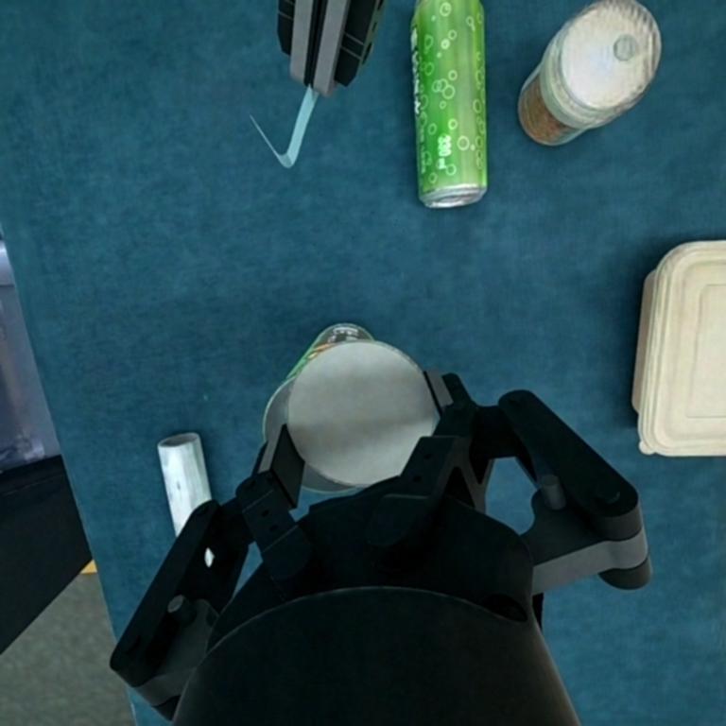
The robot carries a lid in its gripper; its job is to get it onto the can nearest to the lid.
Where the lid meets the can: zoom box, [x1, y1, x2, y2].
[140, 180, 540, 580]
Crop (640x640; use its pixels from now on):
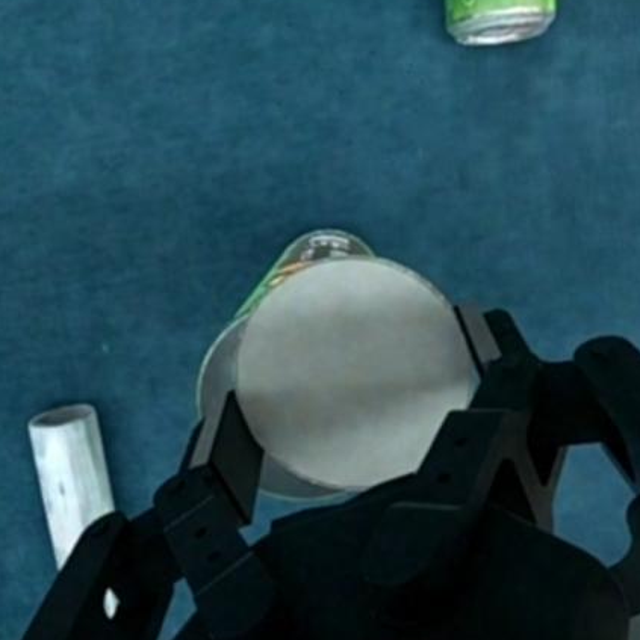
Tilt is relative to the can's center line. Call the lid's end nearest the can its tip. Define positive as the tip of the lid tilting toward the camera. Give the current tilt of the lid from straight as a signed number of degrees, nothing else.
-2
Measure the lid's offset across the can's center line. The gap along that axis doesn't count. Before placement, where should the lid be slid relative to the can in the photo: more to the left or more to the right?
It should be slid more to the left.
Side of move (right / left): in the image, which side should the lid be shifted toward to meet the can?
Left
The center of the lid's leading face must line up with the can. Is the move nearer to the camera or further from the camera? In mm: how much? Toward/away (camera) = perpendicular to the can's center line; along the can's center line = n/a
14 mm further
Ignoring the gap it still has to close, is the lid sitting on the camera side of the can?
Yes
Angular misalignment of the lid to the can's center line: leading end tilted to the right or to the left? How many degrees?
5° right
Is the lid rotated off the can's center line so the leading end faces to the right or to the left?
Right
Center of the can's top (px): (303, 403)
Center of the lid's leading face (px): (353, 370)
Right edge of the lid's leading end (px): (470, 387)
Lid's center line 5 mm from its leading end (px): (352, 375)
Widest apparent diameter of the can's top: 218 px
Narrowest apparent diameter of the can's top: 204 px
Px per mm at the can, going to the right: 3.2
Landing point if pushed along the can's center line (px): (353, 364)
